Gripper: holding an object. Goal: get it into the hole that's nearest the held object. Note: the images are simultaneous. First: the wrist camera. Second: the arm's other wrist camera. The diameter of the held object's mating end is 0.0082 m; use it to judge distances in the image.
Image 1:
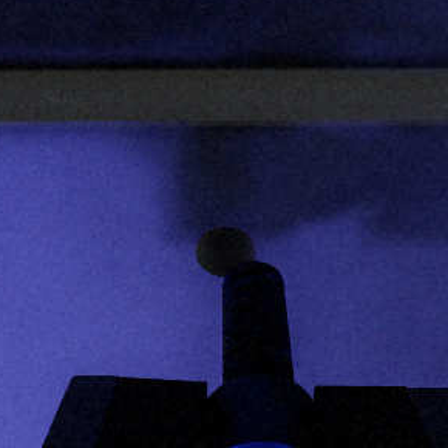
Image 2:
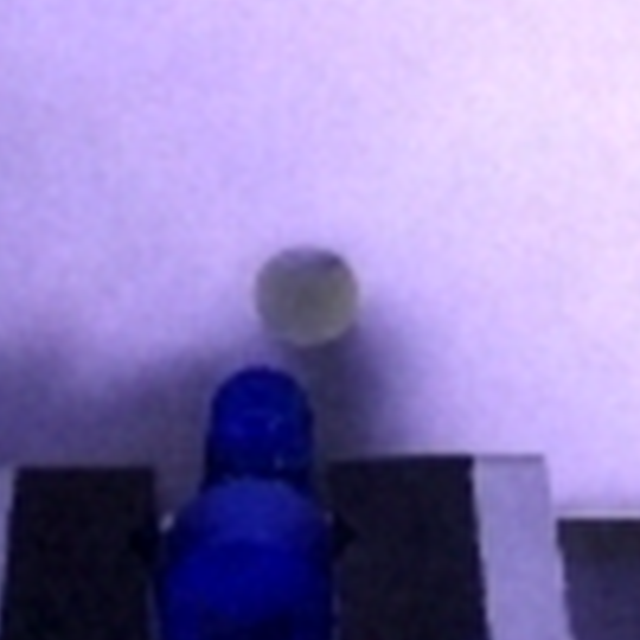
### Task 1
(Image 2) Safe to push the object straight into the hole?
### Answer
Not yet. Shift the object 3 mm right and 5 mm to the near side. Then guide it straight in.

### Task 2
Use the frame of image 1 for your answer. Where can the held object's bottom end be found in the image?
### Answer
[253, 282]

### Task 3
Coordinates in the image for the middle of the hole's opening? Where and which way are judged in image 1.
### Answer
[225, 252]

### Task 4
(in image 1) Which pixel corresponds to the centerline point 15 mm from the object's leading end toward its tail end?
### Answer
[256, 377]

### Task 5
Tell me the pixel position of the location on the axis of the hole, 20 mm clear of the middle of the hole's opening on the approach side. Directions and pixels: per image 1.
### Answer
[228, 362]

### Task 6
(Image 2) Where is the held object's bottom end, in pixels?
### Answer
[261, 411]

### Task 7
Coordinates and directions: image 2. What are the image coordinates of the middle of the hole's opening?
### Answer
[306, 296]

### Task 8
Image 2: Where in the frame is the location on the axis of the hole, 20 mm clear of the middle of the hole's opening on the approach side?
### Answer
[298, 412]

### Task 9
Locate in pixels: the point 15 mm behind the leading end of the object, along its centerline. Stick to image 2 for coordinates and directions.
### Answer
[255, 511]

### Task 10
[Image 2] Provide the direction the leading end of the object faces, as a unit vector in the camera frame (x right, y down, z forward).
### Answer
[0.05, -0.39, 0.92]

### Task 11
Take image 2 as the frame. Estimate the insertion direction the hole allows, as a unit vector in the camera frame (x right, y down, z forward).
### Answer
[0.07, -0.39, 0.92]

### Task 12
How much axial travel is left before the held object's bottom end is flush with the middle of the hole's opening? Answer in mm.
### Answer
11 mm

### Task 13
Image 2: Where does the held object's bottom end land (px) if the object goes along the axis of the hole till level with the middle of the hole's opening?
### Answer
[268, 346]

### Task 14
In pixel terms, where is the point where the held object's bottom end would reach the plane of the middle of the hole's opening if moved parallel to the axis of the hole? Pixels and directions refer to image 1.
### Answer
[249, 226]
